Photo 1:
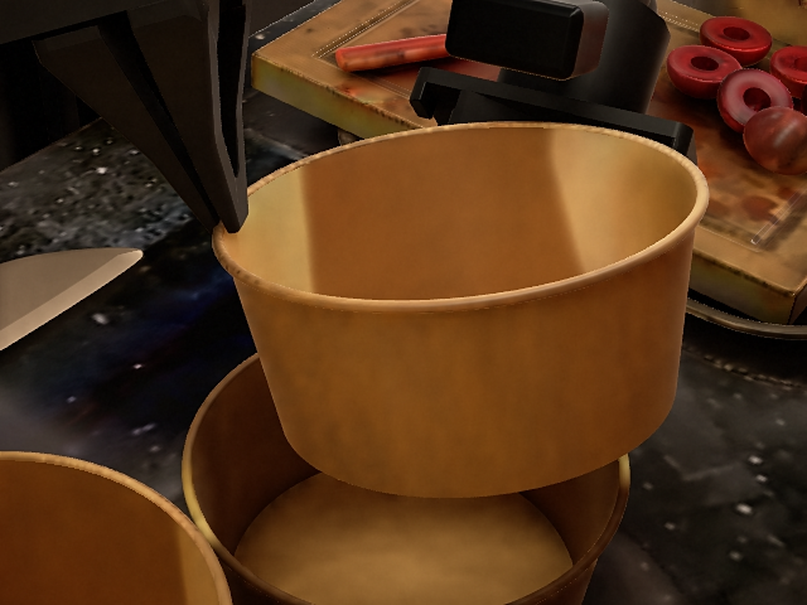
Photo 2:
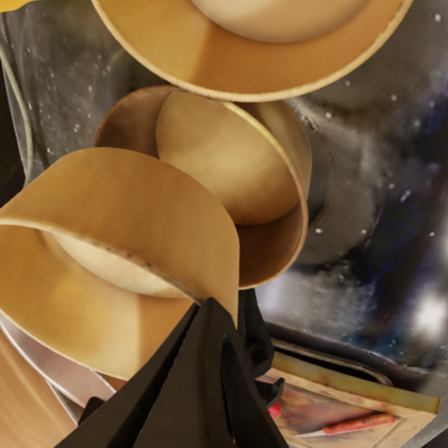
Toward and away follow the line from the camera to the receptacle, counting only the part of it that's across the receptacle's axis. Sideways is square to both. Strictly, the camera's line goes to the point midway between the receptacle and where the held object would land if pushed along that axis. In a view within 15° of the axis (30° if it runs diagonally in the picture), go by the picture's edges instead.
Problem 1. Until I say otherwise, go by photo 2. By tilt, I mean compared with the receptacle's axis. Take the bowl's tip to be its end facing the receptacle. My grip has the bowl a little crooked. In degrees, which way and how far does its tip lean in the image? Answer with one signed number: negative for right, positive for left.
15°
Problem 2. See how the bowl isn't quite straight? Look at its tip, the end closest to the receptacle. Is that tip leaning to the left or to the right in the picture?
Left
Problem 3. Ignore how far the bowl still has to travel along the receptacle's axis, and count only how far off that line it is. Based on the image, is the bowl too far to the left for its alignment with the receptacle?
Yes
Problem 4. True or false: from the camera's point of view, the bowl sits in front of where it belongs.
False
